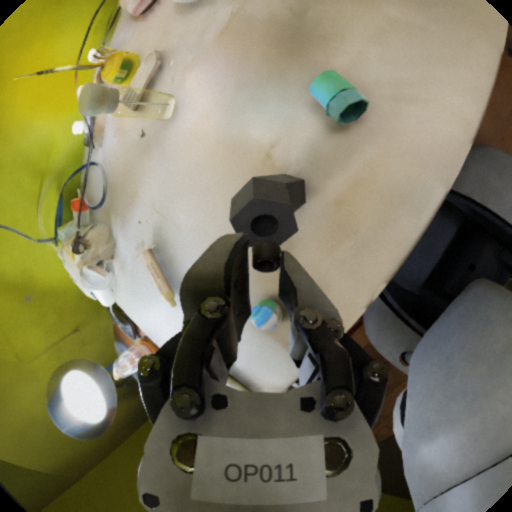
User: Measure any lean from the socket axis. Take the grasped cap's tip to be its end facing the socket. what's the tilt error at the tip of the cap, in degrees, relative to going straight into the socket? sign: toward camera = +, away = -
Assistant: +7.0°
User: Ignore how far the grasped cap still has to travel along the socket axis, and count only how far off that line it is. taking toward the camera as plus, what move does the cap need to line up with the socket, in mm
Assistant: +5.0 mm
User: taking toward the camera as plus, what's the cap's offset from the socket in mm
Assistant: -5.0 mm
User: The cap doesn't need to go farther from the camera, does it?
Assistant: No, it doesn't.
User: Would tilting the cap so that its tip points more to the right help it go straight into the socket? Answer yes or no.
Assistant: no
